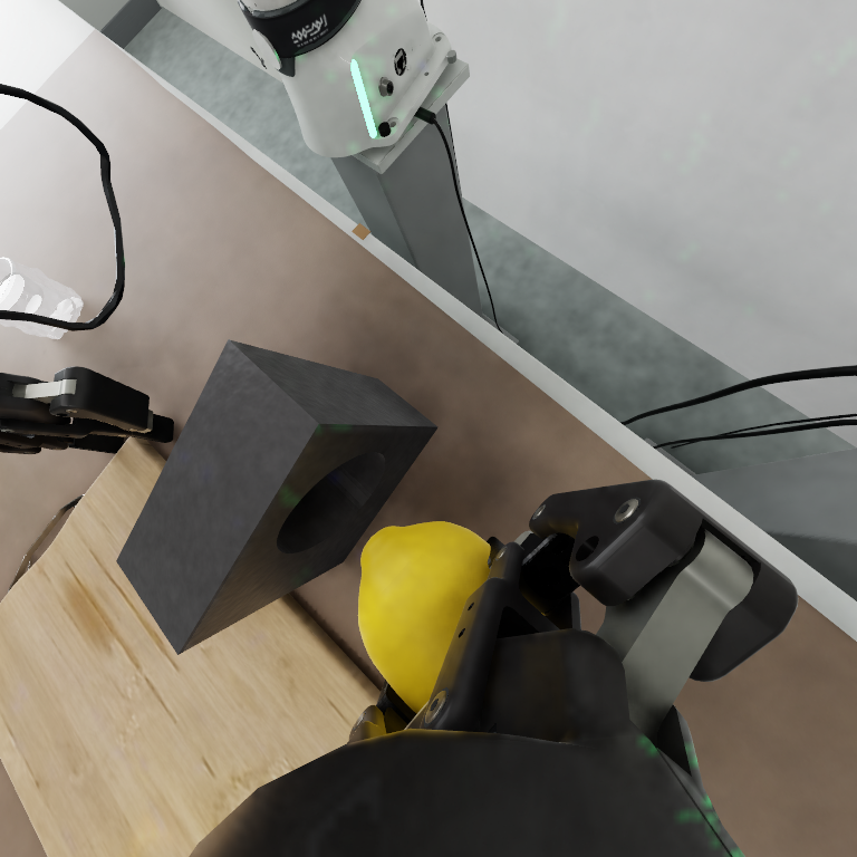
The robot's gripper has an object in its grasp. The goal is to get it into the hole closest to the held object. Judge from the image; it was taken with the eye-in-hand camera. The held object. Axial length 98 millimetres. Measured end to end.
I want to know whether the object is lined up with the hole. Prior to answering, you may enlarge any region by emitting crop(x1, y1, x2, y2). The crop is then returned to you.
crop(160, 280, 580, 700)
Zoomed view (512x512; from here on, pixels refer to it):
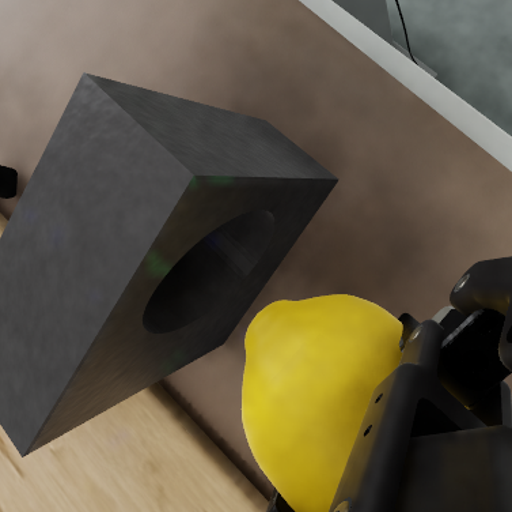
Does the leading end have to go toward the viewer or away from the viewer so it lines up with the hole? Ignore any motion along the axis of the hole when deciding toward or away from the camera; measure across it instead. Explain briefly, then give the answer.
Leading end at [257, 313], hole at [215, 272]
Gap along the axis ≈ 30.4 mm
Pushed straight in, it lands at [200, 255]
Its miss has a component of 23.4 px toward the viewer
Scale that way ≈ 0.96 px/mm
Offset = 23.4 / 0.96 = 24.4 mm
So: away
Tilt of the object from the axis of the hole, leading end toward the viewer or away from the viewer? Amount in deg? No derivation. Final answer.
toward, 10 deg
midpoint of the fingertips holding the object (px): [368, 398]
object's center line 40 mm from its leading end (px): [342, 400]
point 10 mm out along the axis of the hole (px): [232, 289]
